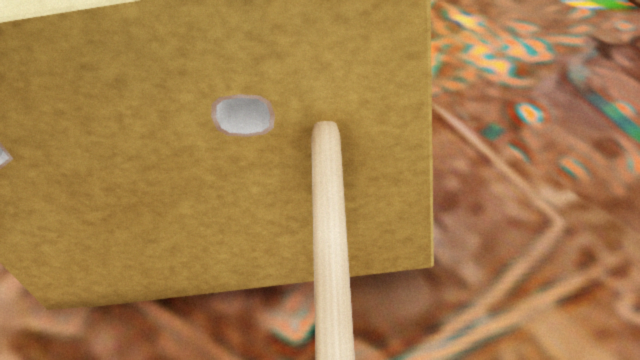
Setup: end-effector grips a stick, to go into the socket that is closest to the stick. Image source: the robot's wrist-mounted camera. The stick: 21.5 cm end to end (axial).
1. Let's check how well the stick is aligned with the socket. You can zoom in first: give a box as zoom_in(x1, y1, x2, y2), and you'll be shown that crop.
zoom_in(180, 20, 510, 350)
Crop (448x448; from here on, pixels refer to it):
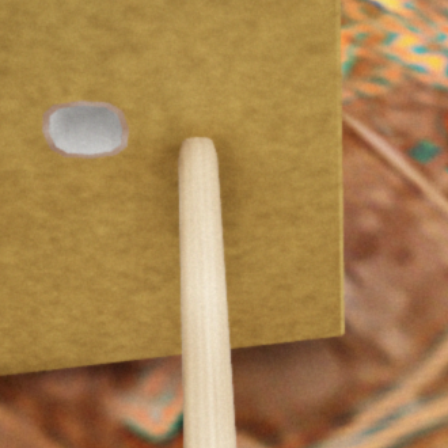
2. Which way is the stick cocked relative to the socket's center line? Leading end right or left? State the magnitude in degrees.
1° right
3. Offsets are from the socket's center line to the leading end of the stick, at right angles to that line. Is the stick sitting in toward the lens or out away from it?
out
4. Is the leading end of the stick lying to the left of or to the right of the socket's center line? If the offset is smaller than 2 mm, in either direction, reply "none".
right
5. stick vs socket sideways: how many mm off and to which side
14.9 mm, right
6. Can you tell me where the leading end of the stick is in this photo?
(197, 147)
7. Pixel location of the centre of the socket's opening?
(85, 130)
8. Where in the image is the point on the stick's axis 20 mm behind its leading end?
(202, 264)
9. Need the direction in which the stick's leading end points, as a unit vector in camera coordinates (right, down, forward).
[-0.02, -0.75, 0.66]
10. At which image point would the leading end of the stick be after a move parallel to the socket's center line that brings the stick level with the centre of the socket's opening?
(197, 141)
